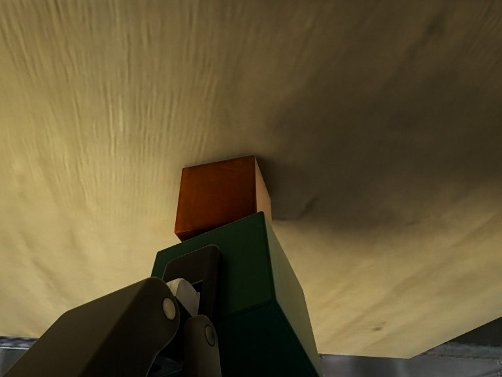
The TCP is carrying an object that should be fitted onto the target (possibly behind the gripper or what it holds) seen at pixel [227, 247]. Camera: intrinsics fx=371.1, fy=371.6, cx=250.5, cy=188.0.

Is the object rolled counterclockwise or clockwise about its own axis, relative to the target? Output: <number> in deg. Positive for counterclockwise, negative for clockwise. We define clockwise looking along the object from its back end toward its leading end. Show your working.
Across its leading end, its midline runs from (184, 289) to (284, 252)
Matched to the target, that would run from (180, 283) to (287, 258)
So it's rolled about 9° counterclockwise
Answer: 9

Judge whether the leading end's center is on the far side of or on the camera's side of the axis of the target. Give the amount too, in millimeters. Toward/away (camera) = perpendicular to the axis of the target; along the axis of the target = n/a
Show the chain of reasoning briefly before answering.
Leading end at (233, 271), target at (227, 247)
Gap along the axis ≈ 13.4 mm
Pushed straight on, it lands at (233, 245)
Its miss has a component of 2.4 px towards the camera
Scale that way ≈ 1.04 px/mm
Offset = 2.4 / 1.04 = 2.3 mm
Answer: camera's side, 2.3 mm

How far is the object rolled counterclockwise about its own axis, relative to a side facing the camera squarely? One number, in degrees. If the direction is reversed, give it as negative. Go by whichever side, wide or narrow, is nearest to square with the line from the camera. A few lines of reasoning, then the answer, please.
Across its leading end, its midline runs from (184, 289) to (284, 252)
Square to the camera, that would run from (177, 272) to (288, 271)
So it's rolled about 25° counterclockwise
Answer: 25

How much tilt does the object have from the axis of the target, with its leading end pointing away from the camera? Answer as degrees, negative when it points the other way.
23

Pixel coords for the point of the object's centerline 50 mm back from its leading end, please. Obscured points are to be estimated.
(233, 372)

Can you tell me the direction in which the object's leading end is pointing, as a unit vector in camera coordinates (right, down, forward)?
[-0.04, -0.48, 0.87]
